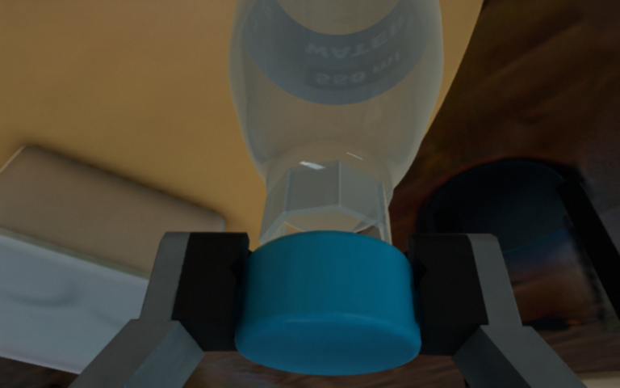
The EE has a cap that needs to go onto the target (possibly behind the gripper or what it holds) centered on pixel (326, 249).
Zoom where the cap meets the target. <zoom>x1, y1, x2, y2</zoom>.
<zoom>170, 138, 420, 388</zoom>
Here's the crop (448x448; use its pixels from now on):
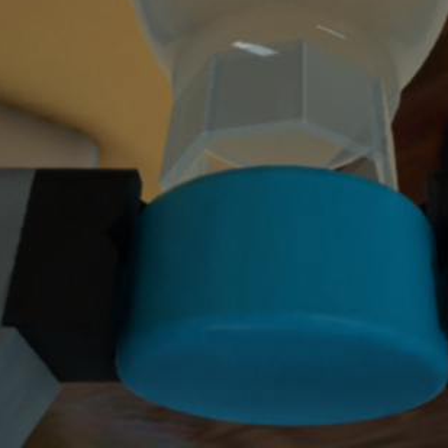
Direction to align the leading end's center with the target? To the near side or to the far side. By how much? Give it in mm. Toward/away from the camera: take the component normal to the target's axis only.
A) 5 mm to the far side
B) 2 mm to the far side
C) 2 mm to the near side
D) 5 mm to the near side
C
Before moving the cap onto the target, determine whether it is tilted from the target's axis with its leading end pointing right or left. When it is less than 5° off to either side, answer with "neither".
neither
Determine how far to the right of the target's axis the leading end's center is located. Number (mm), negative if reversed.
0
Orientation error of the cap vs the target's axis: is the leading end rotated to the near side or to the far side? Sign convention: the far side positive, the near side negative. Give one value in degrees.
-7
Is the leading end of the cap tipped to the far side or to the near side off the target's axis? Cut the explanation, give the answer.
near side
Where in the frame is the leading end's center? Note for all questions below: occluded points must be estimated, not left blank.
(282, 238)
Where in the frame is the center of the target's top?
(279, 199)
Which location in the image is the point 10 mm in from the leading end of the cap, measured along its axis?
(281, 333)
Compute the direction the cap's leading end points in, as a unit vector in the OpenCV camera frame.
[0.03, -0.80, 0.60]
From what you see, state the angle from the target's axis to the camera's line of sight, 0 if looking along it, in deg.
54
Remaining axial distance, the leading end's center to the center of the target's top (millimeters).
3 mm
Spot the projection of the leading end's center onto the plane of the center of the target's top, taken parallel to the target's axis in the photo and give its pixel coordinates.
(283, 212)
